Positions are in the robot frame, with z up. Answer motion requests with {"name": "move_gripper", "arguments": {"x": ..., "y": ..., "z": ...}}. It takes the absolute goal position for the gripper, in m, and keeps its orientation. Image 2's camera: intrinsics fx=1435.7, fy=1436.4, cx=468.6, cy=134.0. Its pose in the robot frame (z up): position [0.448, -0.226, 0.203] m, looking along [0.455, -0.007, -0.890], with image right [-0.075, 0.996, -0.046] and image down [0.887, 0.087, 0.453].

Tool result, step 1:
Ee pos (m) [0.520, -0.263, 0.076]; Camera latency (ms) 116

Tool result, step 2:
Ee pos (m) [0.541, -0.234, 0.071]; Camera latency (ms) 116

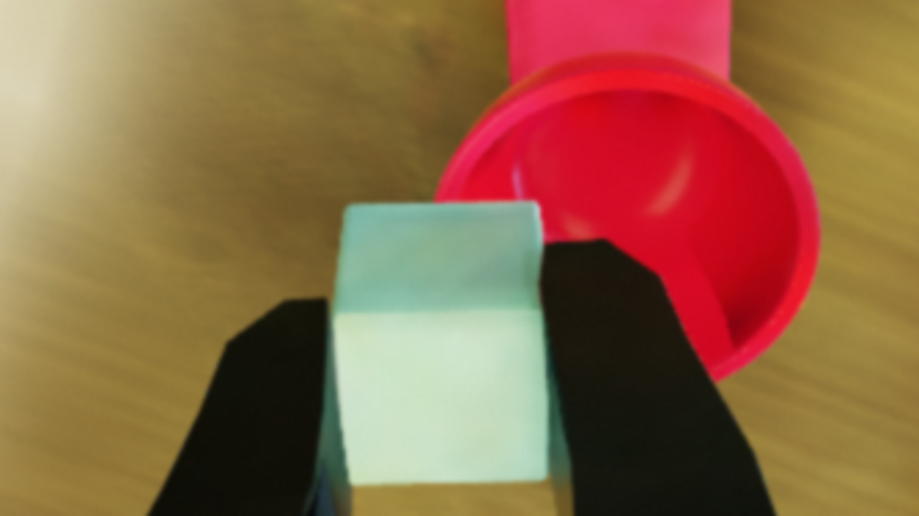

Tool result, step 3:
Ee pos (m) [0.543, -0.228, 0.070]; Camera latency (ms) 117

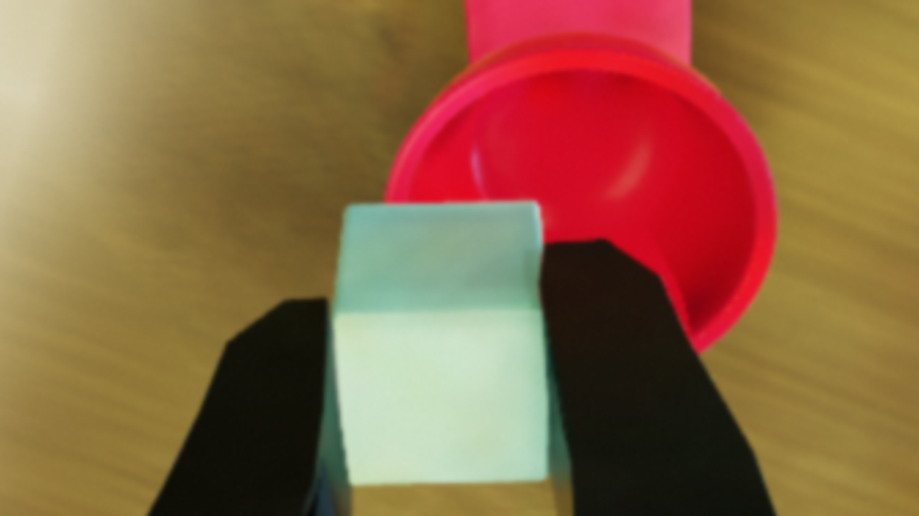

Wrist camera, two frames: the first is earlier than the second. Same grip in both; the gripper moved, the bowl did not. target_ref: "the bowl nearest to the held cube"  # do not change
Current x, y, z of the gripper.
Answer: [0.543, -0.228, 0.070]
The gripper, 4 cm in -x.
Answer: {"name": "move_gripper", "arguments": {"x": 0.503, "y": -0.228, "z": 0.070}}
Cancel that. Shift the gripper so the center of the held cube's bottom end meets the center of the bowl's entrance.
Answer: {"name": "move_gripper", "arguments": {"x": 0.535, "y": -0.212, "z": 0.069}}
